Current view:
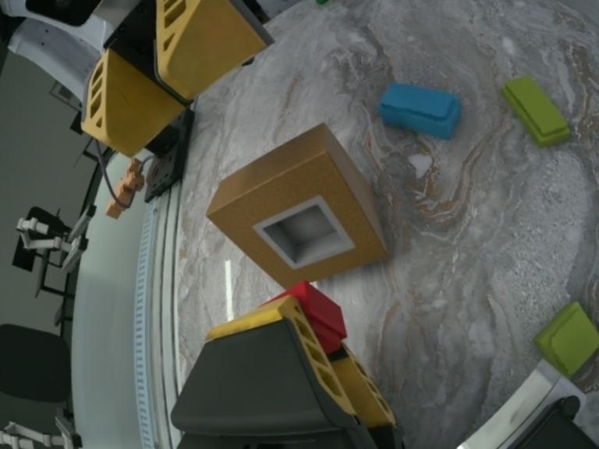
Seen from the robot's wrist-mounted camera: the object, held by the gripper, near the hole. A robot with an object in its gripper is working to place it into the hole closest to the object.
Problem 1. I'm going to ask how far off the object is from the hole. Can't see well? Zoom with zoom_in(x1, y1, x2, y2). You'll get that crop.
zoom_in(200, 180, 390, 370)
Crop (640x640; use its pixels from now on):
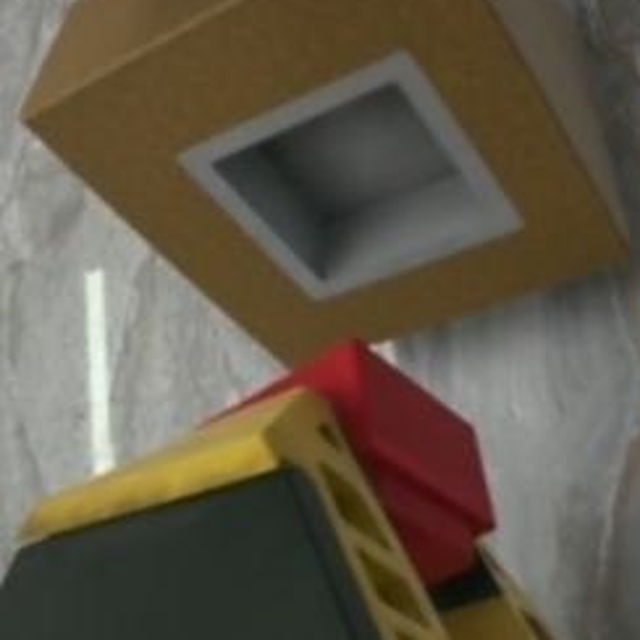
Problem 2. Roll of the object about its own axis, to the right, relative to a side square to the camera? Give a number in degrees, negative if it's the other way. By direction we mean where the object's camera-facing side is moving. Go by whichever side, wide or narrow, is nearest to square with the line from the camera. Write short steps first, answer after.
Across its leading end, its midline runs from (261, 470) to (420, 384)
Square to the camera, that would run from (235, 440) to (438, 418)
So it's rolled about 35° to the left
=> -35
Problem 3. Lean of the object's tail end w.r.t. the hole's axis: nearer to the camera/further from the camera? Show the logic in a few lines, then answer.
If it were straight, the object would be seen about 60° from end-on
It's seen about 54° from end-on
Its tail end leans 60 - 54 = 6° nearer to the camera, so its leading end points further from the camera
=> nearer
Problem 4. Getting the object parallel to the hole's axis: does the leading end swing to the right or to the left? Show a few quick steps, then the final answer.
Leading end at (336, 430)
10 mm back along its center line: (342, 484)
If it were straight, that would be at (333, 487)
The difference has a component of 8.6 px to the right
At about 6.78 px/mm, that's 8.6 / 6.78 = 1.3 mm
Its tail end leans asin(1.3 / 10) = 7° that way, so its leading end points to the left
=> right
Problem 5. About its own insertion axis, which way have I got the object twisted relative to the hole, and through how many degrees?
Counterclockwise, through 7 degrees.
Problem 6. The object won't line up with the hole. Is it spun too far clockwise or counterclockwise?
It's spun 7° too far counterclockwise.
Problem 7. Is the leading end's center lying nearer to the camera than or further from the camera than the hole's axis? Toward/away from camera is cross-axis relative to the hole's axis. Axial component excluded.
further
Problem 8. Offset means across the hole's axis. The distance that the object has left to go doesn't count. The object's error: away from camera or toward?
Away from the camera.
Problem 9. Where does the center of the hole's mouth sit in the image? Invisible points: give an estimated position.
(354, 192)
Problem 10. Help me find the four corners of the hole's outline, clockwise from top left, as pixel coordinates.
(208, 163), (395, 79), (494, 220), (322, 283)
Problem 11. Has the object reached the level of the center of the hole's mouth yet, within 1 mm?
no
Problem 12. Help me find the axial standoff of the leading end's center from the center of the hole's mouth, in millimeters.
37.7
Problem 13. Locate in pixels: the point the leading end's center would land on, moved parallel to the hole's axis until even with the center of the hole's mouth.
(346, 248)
